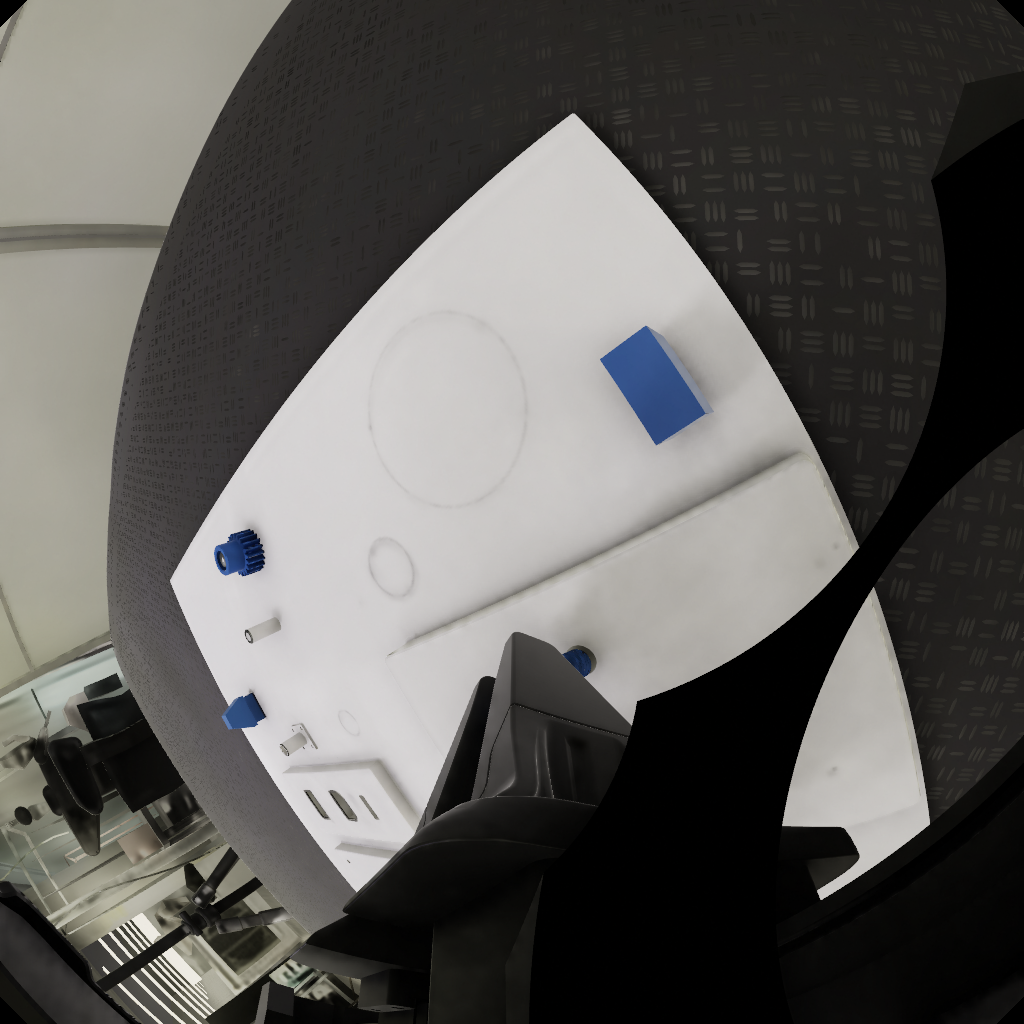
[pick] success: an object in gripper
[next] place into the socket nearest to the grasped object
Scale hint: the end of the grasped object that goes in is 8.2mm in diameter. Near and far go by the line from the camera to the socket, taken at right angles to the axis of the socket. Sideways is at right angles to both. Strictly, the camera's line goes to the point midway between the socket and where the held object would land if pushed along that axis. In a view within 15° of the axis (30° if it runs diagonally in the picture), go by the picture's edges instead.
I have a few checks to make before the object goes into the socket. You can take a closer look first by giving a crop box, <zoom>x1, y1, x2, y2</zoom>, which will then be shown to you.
<zoom>530, 590, 630, 690</zoom>
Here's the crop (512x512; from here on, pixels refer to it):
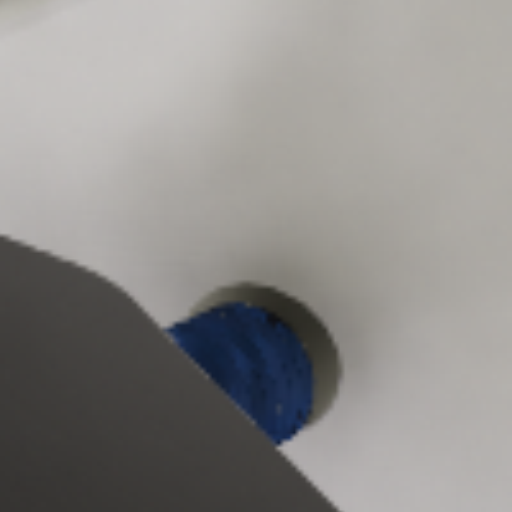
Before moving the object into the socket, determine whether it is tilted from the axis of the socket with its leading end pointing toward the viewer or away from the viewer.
away
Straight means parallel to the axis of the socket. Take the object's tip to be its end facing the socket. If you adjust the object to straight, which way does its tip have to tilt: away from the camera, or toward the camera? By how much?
Toward the camera, 7 degrees
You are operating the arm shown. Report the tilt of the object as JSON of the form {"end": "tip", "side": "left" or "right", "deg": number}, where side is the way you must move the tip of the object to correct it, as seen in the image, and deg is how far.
{"end": "tip", "side": "left", "deg": 14}
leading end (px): (246, 376)
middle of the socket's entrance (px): (259, 360)
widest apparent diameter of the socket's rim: 167 px
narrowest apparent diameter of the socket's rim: 135 px
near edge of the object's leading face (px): (290, 323)
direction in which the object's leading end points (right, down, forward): [0.60, 0.02, 0.80]
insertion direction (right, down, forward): [0.48, -0.21, 0.85]
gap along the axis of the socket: 1.7 mm
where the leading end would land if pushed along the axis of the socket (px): (258, 361)
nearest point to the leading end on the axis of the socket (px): (247, 375)
